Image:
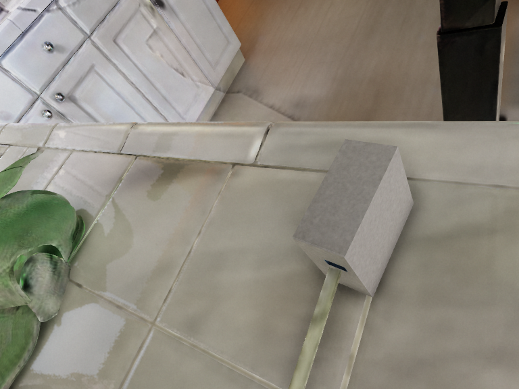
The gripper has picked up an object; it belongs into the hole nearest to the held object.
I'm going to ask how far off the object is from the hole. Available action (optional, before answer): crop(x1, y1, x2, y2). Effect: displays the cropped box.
crop(260, 230, 370, 340)
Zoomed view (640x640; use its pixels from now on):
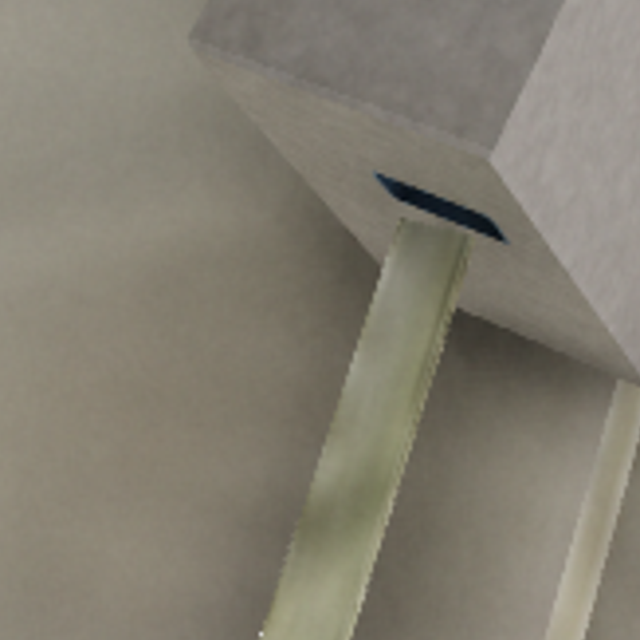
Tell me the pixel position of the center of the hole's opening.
(440, 207)
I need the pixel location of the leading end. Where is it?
(437, 229)
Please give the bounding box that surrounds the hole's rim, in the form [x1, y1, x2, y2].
[372, 171, 508, 244]
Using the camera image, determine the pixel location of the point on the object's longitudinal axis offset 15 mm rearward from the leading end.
(367, 444)
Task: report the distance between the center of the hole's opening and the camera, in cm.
14.5 cm
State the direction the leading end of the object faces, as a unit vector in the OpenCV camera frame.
[0.39, -0.82, 0.41]
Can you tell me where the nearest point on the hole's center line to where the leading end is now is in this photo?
(430, 226)
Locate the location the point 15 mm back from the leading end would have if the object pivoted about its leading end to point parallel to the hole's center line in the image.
(339, 434)
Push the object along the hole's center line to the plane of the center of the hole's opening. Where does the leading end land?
(446, 210)
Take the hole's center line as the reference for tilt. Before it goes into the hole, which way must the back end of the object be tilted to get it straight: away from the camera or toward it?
The back end must be tilted 6° away from the camera.
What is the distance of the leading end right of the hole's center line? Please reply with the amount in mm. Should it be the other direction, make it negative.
0.5
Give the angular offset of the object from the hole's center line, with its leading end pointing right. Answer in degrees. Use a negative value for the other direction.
-7
